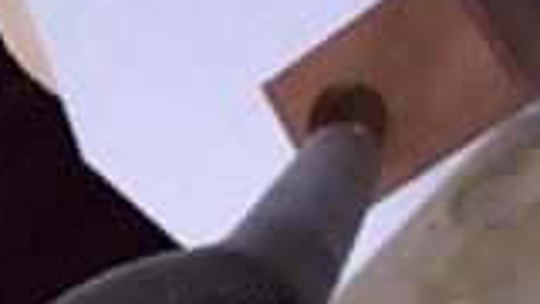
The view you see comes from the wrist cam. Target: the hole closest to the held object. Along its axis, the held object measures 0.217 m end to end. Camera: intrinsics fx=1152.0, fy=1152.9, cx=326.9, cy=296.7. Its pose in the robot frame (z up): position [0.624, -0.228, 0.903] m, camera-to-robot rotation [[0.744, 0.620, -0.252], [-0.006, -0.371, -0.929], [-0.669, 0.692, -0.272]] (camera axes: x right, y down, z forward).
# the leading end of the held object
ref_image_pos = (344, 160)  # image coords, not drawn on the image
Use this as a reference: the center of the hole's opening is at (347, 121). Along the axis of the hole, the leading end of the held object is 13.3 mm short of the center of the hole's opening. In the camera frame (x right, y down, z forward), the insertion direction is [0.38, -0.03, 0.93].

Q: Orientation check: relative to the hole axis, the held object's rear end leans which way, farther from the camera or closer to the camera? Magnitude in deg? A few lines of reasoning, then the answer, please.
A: Leading end at (344, 160)
50 mm back along its center line: (310, 210)
If it were straight, that would be at (251, 140)
The difference has a component of 67.0 px closer to the camera
At about 4.7 px/mm, that's 67.0 / 4.7 = 14.3 mm
Its rear end leans asin(14.3 / 50) = 17° that way, so its leading end points farther from the camera
Final answer: closer, 17°
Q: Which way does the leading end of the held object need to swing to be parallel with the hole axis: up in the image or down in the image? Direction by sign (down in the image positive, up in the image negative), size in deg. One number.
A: 12
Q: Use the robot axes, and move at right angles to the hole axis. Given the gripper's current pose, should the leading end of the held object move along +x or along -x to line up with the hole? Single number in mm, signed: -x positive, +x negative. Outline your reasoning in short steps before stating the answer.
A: Move down in the image ≈ -9.2 mm, along [0.38, -0.48, 0.79]
Move farther from the camera ≈ 7.0 mm, along [-0.93, -0.22, 0.31]
x: -9.2 × 0.38 + 7.0 × -0.93 = -10.0 mm
Final answer: 10.0
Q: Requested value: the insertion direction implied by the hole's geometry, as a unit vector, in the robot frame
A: [0.02, -0.85, -0.53]
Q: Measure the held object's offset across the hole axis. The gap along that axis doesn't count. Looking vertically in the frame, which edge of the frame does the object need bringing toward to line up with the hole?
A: The top edge
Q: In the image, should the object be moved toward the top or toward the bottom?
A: Top
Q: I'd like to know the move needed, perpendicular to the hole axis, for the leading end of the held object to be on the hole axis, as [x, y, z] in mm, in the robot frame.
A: [-10.0, 2.9, -5.1]
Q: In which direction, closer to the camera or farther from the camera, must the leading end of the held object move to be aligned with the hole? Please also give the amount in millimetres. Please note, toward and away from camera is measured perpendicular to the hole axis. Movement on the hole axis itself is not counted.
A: farther, 7.0 mm
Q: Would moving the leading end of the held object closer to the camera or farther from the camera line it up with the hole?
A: farther
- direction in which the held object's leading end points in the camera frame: [0.15, -0.31, 0.94]
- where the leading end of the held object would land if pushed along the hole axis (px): (364, 164)
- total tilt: 20°
